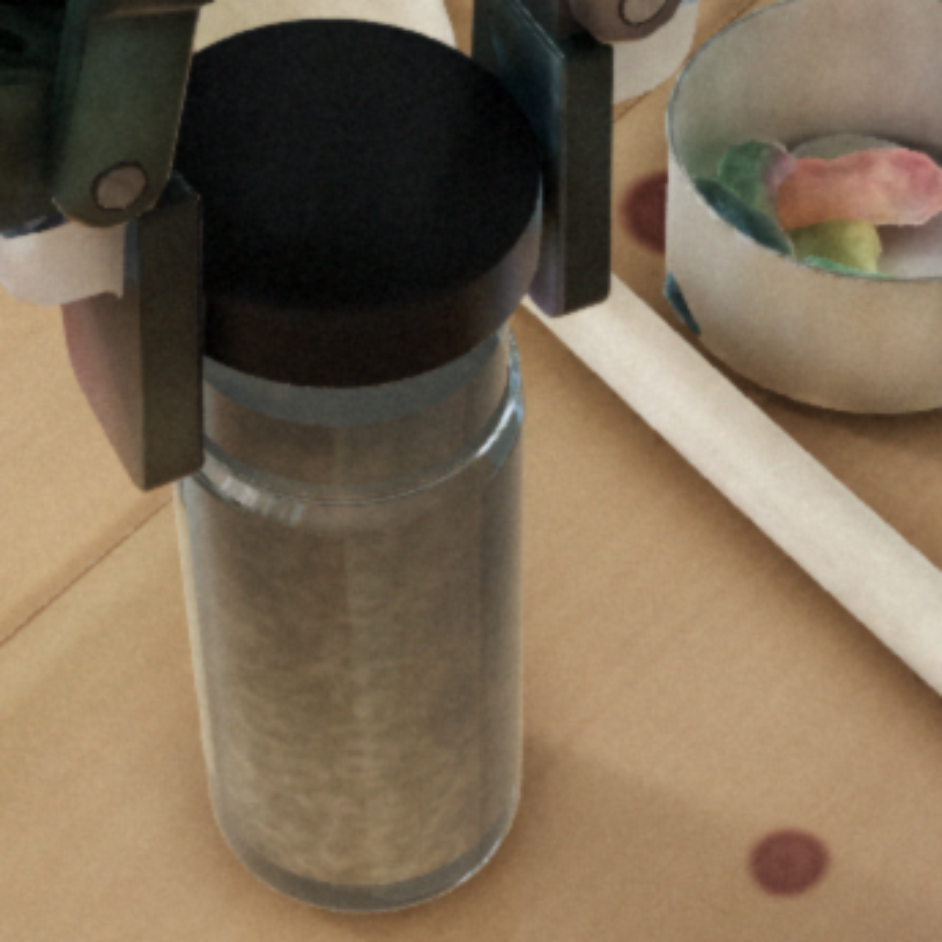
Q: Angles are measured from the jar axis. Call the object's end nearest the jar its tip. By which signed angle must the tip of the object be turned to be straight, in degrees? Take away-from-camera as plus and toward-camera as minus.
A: -3°

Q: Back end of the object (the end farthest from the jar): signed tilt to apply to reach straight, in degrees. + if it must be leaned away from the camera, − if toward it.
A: 3°

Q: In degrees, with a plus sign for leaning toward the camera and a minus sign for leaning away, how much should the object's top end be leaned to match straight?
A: -3°

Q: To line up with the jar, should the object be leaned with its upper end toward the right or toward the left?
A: Its upper end should be leaned toward the left.

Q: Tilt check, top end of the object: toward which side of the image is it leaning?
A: Right

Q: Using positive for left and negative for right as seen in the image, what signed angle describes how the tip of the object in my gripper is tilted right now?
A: 2°

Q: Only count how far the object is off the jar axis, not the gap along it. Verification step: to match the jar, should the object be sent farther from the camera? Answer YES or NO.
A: NO

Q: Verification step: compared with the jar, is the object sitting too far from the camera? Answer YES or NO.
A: YES

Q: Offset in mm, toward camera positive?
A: -2.4 mm
